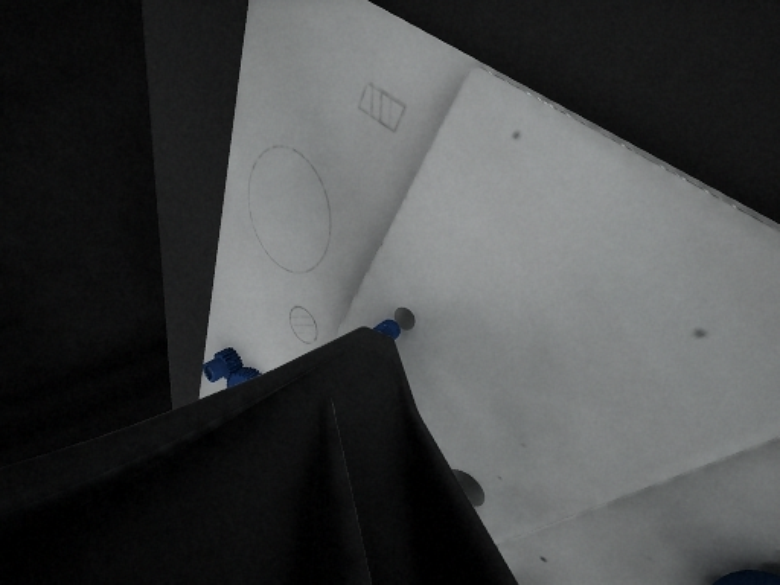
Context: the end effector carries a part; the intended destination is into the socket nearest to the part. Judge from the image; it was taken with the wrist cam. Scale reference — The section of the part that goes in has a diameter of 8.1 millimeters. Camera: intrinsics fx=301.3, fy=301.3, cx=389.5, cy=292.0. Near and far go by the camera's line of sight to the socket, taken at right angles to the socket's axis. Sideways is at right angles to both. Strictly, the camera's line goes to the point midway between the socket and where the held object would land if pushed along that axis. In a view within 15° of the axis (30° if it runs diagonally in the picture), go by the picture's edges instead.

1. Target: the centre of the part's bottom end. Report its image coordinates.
(390, 329)
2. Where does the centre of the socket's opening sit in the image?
(404, 318)
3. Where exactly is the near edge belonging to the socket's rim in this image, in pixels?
(412, 313)
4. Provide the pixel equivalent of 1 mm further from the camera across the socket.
2.1
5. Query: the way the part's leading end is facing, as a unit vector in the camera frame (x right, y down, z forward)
[0.41, -0.22, 0.88]
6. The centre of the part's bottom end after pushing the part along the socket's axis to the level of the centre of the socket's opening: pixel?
(394, 326)
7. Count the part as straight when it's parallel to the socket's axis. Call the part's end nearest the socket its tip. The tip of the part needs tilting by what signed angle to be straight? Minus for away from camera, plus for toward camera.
+11°
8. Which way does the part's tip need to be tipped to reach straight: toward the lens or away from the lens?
Toward the lens, by 11°.
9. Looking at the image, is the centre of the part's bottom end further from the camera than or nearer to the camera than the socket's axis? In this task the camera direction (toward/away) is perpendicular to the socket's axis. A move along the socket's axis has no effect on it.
Further
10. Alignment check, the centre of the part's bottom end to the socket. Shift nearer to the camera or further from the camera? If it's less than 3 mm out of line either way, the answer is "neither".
Nearer
